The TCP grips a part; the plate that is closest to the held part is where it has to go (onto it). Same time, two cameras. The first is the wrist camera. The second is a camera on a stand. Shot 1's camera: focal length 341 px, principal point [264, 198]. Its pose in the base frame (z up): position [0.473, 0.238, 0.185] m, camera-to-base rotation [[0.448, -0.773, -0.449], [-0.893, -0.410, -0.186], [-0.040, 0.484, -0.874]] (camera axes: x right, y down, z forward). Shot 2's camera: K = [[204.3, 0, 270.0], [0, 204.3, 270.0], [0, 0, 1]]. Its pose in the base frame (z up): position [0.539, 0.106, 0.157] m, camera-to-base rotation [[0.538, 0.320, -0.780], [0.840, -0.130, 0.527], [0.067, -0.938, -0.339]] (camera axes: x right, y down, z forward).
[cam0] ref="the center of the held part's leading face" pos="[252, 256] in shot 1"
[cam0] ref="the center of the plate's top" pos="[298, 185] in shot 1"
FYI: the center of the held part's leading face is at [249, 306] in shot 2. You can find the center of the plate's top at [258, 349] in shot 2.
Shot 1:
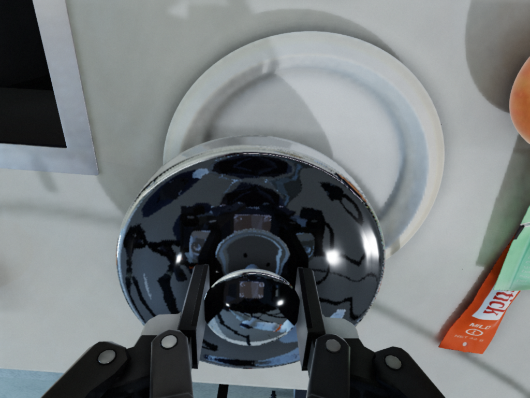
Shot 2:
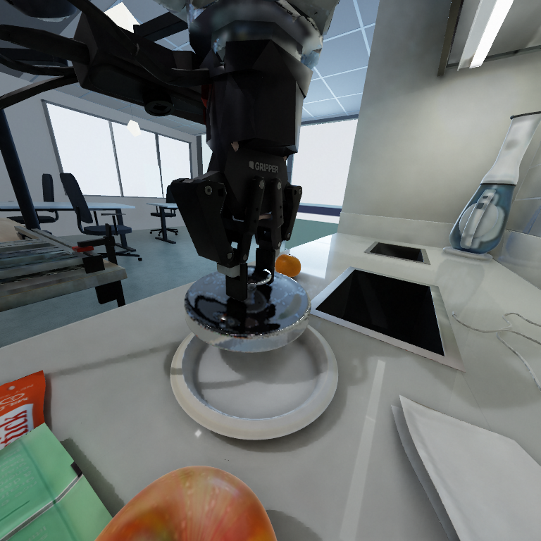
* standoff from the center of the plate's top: 26.2 mm
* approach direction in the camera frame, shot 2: [-0.07, 0.94, 0.34]
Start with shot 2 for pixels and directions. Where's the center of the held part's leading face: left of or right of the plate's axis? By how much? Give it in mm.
11.0 mm left
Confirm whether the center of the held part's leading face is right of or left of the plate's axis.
left
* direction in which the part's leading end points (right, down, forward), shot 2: [-0.09, 0.90, 0.42]
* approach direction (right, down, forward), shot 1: [0.04, -0.48, 0.87]
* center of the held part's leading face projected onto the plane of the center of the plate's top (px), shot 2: [248, 326]
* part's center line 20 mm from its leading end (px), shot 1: [252, 280]
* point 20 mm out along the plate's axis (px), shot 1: [300, 203]
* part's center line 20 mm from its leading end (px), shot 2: [250, 290]
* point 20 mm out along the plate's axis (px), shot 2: [259, 332]
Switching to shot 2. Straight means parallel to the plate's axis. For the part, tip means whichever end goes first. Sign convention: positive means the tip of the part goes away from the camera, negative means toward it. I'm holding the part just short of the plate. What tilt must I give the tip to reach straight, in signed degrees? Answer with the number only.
-5
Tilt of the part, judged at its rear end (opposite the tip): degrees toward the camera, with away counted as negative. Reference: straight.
5°
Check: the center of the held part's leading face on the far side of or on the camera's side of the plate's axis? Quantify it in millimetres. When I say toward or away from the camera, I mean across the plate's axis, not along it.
36.1 mm to the far side
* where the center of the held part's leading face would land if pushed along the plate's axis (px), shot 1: [255, 228]
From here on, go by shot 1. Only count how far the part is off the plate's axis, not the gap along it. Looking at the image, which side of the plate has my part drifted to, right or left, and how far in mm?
Left, 23.9 mm
